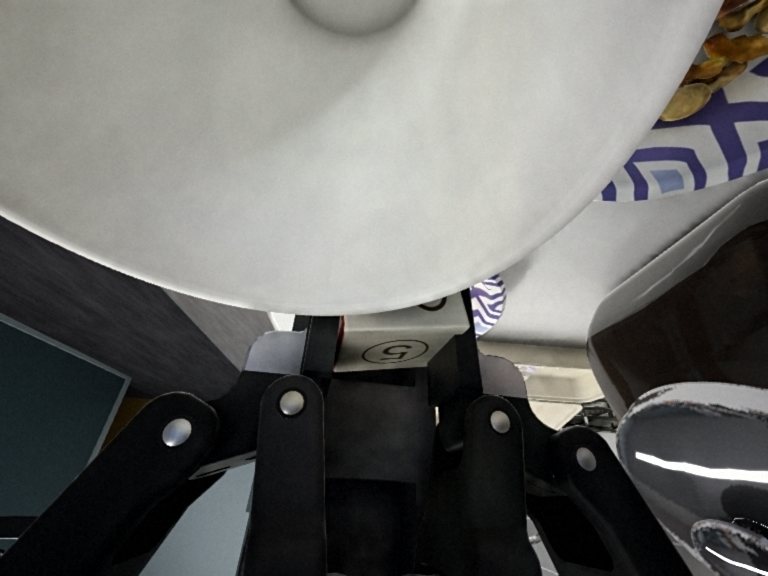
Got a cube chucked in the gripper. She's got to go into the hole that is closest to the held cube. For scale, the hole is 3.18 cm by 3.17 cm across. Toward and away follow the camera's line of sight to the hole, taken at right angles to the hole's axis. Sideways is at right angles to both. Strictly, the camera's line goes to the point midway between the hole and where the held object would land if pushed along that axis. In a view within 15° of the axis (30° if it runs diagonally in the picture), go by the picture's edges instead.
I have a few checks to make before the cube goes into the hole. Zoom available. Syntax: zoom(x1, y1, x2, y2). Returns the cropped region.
zoom(280, 230, 470, 420)
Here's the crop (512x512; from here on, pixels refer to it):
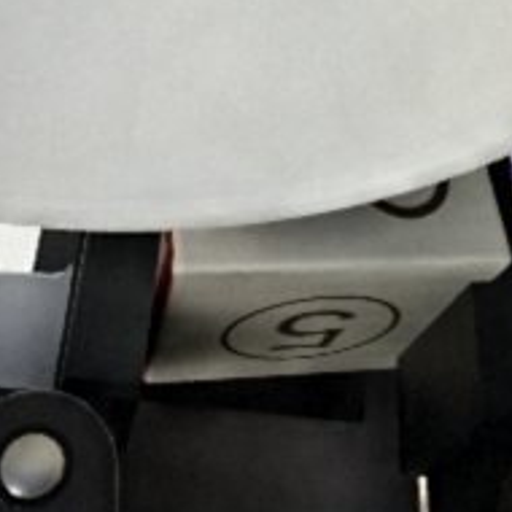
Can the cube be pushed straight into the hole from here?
Not yet. Twist the cube 10.0 degrees clockwise, as seen from its back end. Then guide it straight in.
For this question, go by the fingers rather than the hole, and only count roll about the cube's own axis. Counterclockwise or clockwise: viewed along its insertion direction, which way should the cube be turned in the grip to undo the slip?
It should be turned clockwise in the grip.
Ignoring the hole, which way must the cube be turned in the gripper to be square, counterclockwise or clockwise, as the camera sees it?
It must be turned clockwise in the gripper.
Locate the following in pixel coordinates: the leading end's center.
(262, 254)
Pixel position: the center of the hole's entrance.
(248, 290)
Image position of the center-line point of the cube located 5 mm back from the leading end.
(271, 236)
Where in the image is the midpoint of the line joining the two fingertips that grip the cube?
(303, 110)
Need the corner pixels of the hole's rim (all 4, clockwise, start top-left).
(143, 170), (363, 202), (365, 423), (109, 397)
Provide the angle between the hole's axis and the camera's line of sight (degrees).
24.5
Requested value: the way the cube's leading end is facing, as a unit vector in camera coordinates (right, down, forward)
[-0.21, 0.51, 0.83]
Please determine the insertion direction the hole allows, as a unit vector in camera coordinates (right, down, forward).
[-0.21, 0.51, 0.84]
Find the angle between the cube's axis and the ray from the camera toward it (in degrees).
27.4
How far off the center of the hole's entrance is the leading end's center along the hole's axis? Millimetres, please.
10.9 mm
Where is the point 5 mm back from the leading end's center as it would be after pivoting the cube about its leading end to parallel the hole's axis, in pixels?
(270, 236)
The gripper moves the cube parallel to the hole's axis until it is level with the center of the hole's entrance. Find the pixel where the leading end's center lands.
(247, 288)
